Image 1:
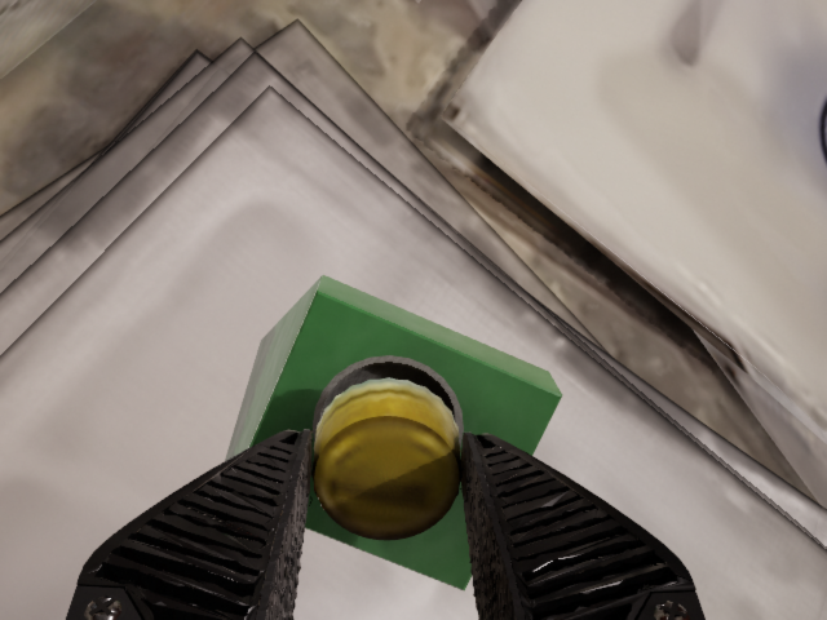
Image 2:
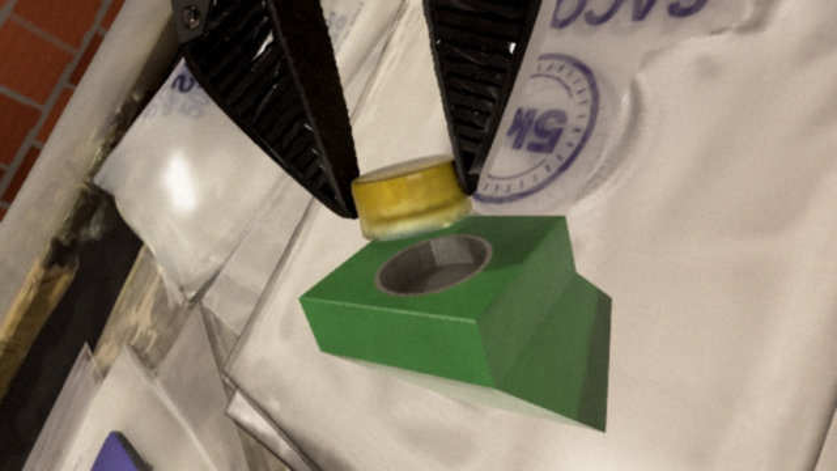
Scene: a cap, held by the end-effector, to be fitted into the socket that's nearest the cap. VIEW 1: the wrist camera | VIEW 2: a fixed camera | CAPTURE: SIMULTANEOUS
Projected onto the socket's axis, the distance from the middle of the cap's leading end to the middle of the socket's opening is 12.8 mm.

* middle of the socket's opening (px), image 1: [388, 428]
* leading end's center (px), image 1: [387, 442]
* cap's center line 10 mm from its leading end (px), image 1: [387, 469]
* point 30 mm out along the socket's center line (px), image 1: [387, 486]
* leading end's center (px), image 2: [418, 221]
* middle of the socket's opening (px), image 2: [432, 263]
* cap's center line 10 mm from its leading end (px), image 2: [408, 182]
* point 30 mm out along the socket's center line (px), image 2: [399, 154]
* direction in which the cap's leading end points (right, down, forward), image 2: [0.24, 0.94, 0.24]
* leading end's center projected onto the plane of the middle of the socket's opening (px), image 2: [432, 266]
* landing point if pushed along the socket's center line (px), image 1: [387, 420]
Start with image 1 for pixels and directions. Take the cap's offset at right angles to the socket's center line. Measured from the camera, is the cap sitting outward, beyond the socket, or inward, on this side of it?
Inward
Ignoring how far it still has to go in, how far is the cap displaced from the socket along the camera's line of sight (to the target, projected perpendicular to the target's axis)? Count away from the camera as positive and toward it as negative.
-2 mm
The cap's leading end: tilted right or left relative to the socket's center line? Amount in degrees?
0°
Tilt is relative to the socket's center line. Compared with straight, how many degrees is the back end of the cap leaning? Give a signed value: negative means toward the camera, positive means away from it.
+9°
